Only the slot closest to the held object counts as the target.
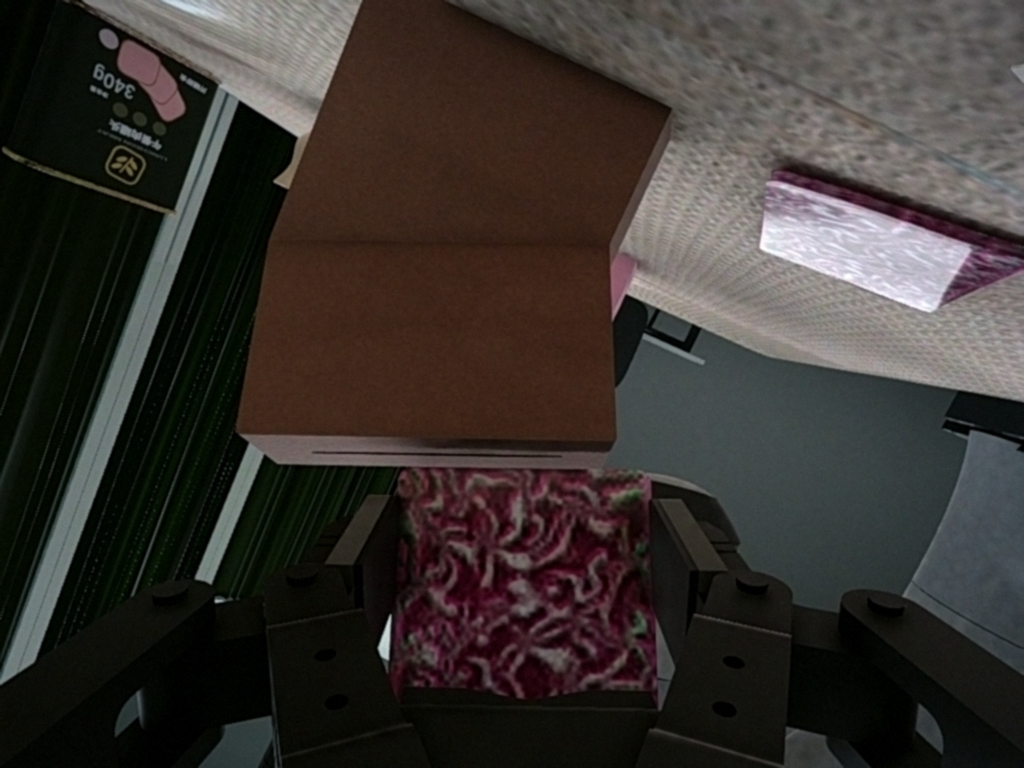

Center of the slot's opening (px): (436, 454)
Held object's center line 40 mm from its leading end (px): (522, 656)
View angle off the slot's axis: 75°
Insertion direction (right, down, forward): [0.02, -0.93, 0.36]
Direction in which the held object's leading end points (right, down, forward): [0.02, -0.97, 0.24]
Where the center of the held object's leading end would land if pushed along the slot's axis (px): (524, 453)

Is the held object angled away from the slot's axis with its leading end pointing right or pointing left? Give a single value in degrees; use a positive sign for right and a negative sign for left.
-1

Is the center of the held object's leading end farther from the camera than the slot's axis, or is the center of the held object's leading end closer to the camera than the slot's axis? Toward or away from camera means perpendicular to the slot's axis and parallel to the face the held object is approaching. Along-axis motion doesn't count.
Closer

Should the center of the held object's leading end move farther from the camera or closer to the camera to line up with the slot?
Farther

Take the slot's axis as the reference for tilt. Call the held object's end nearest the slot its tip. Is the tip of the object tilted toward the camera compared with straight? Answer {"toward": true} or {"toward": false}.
{"toward": true}

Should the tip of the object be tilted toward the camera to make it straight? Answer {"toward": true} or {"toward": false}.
{"toward": false}
